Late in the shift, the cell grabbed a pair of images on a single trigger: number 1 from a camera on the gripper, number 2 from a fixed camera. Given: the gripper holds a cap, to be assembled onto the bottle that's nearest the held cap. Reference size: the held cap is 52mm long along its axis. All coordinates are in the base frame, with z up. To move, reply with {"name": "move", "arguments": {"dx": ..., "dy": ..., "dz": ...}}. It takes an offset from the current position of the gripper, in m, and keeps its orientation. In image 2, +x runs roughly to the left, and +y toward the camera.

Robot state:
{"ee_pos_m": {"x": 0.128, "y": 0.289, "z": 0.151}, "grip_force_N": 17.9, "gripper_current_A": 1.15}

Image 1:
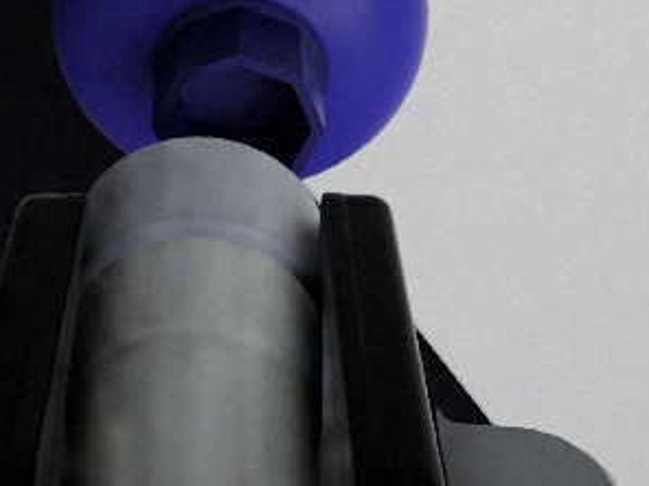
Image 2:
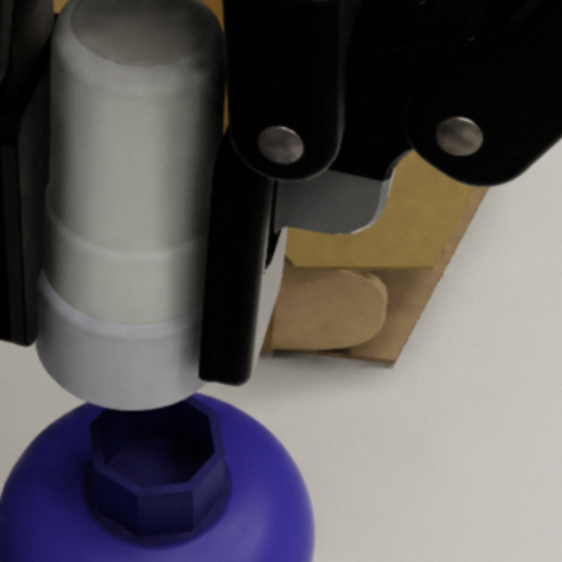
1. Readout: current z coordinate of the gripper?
0.151
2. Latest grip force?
17.9 N
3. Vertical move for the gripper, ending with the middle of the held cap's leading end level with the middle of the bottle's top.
{"name": "move", "arguments": {"dx": 0.000, "dy": 0.000, "dz": -0.021}}
